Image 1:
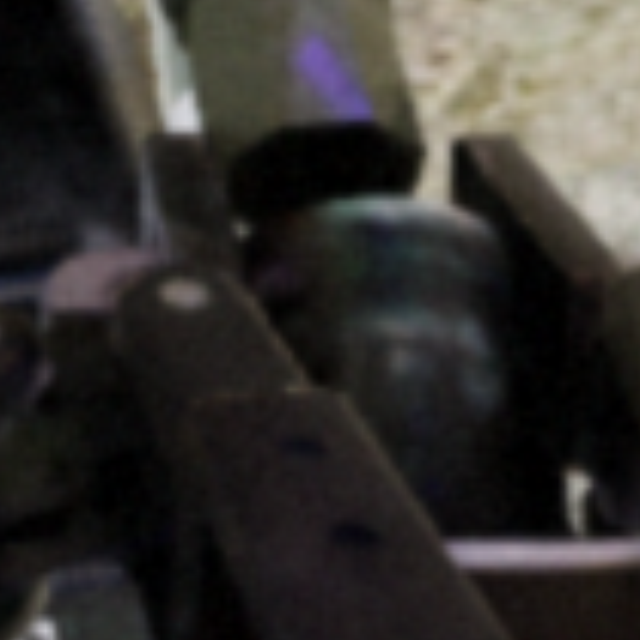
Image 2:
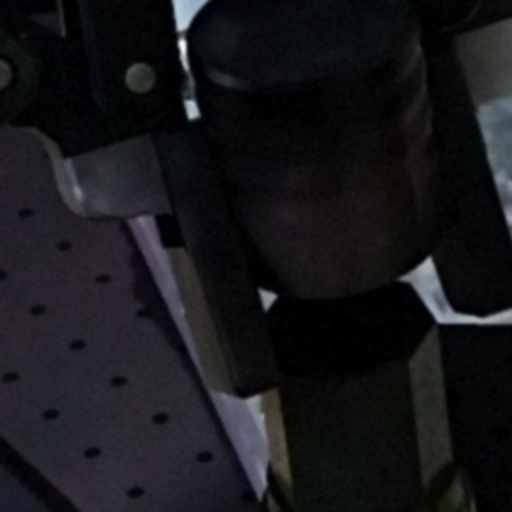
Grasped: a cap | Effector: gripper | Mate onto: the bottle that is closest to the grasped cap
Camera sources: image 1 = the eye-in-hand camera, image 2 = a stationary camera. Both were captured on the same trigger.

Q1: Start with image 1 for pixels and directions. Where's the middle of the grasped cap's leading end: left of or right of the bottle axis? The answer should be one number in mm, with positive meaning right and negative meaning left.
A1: 2.2
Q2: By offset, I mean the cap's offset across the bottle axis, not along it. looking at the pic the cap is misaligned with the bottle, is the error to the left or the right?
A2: to the right
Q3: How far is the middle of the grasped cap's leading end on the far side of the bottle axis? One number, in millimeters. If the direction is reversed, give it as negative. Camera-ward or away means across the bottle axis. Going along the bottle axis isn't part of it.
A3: -2.8
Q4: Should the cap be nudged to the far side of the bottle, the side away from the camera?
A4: Yes
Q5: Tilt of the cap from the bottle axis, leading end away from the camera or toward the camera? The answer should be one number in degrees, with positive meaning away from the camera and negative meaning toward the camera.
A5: 1
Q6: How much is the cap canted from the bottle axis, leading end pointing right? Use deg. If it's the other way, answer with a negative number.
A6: 2
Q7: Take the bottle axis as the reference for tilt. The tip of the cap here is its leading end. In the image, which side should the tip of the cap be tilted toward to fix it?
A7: Left
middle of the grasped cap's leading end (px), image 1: (356, 274)
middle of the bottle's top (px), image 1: (316, 183)
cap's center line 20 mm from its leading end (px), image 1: (389, 455)
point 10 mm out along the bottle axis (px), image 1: (332, 258)
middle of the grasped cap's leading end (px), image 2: (334, 229)
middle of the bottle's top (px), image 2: (343, 326)
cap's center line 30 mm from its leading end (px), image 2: (303, 47)
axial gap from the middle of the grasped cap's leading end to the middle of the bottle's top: 14.0 mm
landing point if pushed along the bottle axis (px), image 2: (345, 310)
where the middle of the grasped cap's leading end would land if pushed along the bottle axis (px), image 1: (332, 166)
